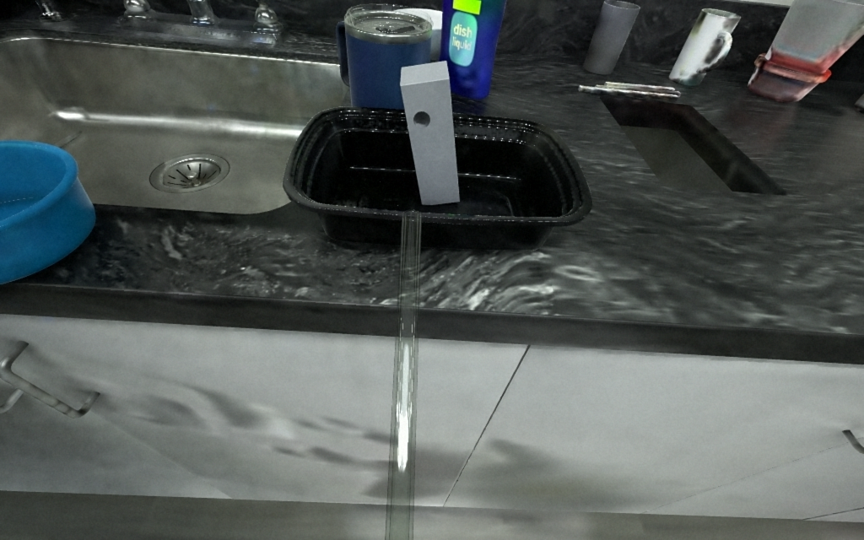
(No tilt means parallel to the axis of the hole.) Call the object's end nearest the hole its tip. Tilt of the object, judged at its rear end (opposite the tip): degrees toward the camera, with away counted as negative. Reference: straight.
-20°
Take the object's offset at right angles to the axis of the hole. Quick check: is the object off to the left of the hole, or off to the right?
It's off to the left.
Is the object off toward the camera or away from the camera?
toward the camera
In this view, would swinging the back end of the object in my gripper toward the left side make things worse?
Yes
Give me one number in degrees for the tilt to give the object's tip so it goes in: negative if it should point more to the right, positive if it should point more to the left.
+2°
